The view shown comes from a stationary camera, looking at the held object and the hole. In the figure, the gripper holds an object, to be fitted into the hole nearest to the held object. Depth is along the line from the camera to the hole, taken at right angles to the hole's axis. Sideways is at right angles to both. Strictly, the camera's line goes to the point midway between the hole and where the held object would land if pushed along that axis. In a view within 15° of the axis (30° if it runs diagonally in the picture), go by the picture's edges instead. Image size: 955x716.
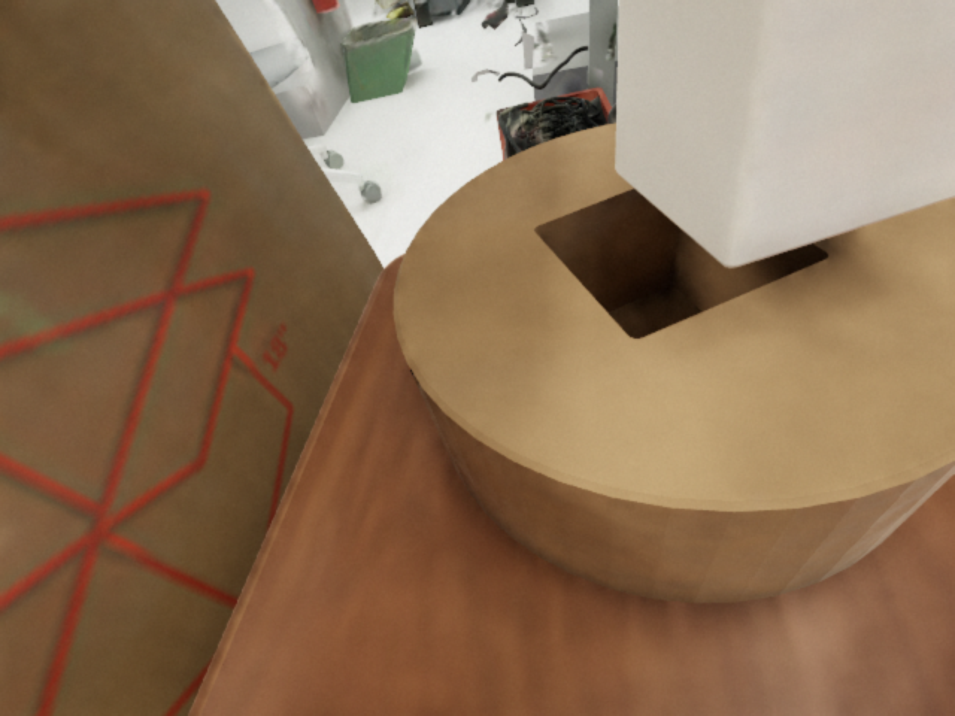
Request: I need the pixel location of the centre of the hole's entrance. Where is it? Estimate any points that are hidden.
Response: (664, 240)
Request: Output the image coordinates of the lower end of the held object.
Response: (767, 180)
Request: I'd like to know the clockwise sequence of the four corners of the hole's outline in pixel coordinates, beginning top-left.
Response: (531, 228), (687, 167), (832, 256), (633, 341)
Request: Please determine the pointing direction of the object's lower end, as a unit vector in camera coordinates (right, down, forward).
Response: [0.22, 0.71, 0.67]
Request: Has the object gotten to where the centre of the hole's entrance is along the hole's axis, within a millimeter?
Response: no
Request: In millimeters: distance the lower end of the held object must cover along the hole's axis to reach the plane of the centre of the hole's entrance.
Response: 12 mm
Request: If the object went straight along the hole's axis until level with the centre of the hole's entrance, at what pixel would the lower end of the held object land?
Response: (750, 246)
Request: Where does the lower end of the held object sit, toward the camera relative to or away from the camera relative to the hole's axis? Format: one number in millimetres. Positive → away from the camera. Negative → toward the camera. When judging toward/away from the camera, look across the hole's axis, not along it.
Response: 0
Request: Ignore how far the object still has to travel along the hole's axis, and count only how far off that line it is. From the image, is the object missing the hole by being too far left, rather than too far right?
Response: No
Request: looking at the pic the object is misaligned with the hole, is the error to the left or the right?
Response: to the right
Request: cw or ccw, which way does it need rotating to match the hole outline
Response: ccw
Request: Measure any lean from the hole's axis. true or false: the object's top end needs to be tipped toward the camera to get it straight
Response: true
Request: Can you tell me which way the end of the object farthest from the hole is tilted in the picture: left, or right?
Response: Left
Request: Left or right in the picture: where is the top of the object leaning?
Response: Left
